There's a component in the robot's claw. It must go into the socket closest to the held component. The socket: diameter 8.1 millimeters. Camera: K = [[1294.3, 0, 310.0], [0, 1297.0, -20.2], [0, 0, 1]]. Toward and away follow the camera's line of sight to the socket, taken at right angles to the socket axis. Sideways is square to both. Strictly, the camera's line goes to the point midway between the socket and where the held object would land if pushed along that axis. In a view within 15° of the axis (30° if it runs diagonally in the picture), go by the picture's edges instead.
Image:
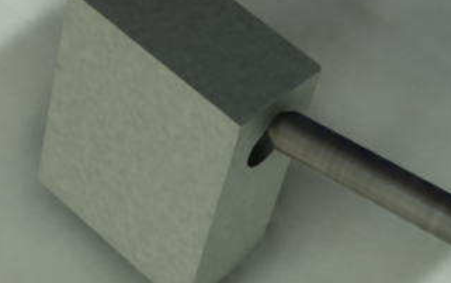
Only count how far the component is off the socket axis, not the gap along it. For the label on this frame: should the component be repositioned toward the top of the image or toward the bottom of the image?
Bottom

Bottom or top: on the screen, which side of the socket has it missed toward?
top

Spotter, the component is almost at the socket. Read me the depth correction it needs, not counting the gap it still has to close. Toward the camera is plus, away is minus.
-4.9 mm

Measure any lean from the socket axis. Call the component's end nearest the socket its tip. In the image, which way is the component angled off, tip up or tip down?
Tip down

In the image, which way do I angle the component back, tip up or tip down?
Tip up

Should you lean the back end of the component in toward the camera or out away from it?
toward

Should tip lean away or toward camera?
away
